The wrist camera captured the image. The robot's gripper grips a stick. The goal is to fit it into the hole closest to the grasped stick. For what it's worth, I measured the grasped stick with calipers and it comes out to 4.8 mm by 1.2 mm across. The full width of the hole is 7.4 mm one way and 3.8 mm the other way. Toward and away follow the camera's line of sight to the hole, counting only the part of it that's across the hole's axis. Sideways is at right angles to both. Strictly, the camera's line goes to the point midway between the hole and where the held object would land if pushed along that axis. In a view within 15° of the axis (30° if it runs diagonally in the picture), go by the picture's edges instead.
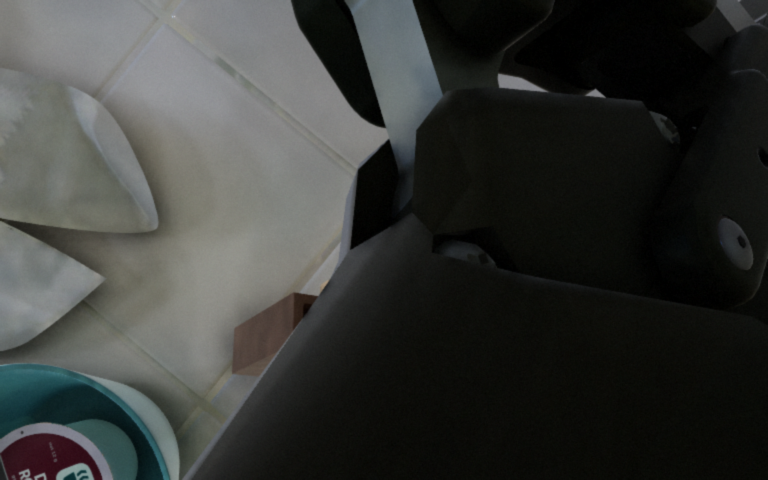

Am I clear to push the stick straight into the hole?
Not yet. Swing the stick's tail end 8 degrees closer to the camera, pivoting on its leading end. Roll it 5 degrees counterclockwise, as seen from its tail end. Shift the stick 5 mm down in the image and 5 mm closer to the camera. Then guide it straight in.

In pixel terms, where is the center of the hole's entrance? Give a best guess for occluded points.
[308, 314]

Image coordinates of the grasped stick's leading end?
[321, 291]

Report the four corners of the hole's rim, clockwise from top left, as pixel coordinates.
[303, 303], [313, 304], [313, 325], [302, 324]

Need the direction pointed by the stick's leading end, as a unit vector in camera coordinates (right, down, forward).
[-0.61, 0.36, 0.71]

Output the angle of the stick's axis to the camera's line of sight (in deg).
39

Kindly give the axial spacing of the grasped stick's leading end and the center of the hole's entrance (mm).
7

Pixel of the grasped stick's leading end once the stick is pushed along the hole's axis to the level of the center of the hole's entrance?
[312, 296]
